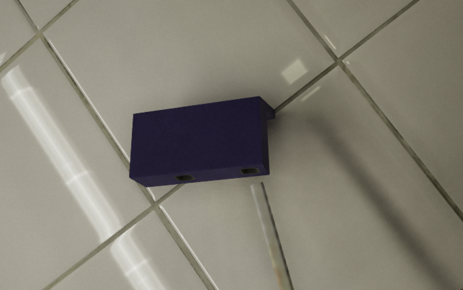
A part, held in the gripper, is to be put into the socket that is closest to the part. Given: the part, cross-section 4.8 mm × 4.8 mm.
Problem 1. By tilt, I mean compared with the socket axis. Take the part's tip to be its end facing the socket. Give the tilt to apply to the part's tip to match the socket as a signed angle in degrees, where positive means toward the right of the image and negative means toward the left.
+13°
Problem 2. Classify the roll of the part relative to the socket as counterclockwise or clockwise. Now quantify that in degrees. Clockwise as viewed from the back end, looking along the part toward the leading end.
Unclear from this view: probably between 14° clockwise and 22° counterclockwise. A closer look or another angle would help.
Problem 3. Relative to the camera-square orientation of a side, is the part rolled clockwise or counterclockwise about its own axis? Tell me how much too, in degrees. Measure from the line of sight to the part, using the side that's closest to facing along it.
Hard to tell from this view: somewhere between 18° clockwise and 19° counterclockwise. I'd look again from closer, or from another side.
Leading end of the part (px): x=257, y=185
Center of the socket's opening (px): x=249, y=171
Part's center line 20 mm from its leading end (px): x=271, y=236
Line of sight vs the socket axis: 72°
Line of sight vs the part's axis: 69°
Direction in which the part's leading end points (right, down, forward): [-0.25, -0.88, 0.41]
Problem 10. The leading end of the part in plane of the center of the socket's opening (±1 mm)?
No
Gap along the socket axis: 0.51 cm
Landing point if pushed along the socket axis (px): x=256, y=172
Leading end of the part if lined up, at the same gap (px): x=250, y=184
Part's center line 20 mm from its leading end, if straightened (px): x=259, y=239
